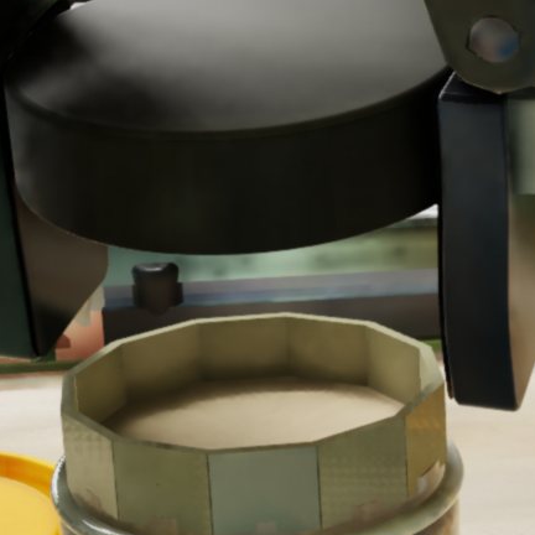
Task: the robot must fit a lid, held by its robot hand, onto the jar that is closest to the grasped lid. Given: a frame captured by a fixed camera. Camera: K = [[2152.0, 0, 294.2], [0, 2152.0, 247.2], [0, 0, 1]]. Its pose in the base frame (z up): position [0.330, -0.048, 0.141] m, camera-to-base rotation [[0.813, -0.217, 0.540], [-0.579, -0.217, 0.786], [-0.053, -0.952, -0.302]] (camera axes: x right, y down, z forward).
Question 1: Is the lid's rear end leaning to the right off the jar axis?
no

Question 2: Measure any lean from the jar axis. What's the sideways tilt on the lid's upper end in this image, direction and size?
Left, 2°

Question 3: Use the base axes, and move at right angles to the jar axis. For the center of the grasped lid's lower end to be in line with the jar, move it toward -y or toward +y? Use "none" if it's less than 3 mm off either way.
+y

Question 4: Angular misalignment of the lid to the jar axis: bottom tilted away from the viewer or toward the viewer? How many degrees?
8° away

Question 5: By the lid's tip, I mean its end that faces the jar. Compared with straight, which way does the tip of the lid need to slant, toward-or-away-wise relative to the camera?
Toward the camera

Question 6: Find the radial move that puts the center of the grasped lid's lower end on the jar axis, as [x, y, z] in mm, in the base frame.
[1.6, 4.9, 0.0]

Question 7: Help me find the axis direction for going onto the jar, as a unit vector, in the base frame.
[0.00, 0.00, -1.00]

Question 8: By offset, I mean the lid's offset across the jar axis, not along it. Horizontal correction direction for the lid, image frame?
left

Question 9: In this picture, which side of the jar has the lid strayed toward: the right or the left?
It has strayed toward the right.

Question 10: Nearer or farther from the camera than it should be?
nearer

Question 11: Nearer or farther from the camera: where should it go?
farther

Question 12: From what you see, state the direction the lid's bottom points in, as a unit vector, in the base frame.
[0.10, 0.10, -0.99]

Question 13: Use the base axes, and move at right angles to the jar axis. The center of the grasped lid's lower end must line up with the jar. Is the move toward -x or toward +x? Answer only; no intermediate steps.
+x
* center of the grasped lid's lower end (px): [249, 157]
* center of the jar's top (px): [250, 377]
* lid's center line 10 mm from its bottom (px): [240, 71]
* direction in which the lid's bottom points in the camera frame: [0.08, 0.90, 0.43]
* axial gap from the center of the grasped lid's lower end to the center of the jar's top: 27.2 mm
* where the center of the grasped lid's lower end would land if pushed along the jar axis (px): [263, 392]
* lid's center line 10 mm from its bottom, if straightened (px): [243, 67]
